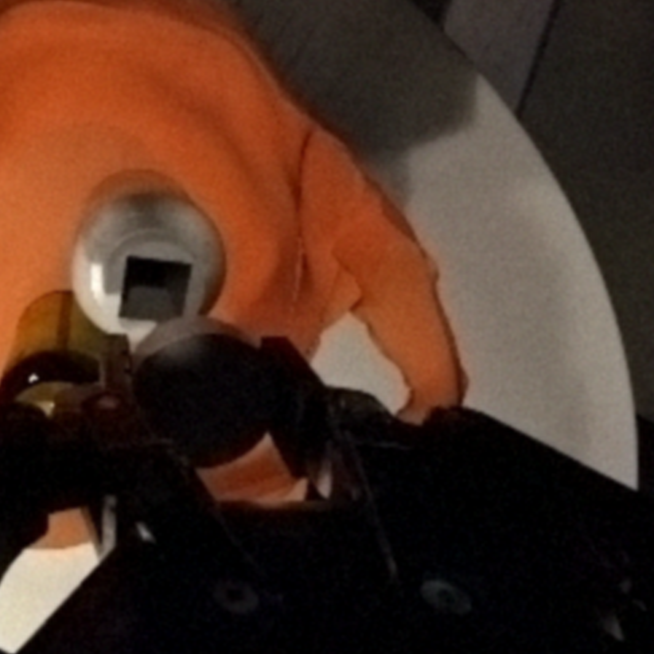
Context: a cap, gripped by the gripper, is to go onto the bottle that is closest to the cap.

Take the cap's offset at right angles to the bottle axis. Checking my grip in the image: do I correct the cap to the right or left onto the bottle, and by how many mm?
Left, 2.5 mm
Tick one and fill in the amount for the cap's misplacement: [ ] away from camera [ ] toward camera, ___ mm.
Away from camera, 16.4 mm
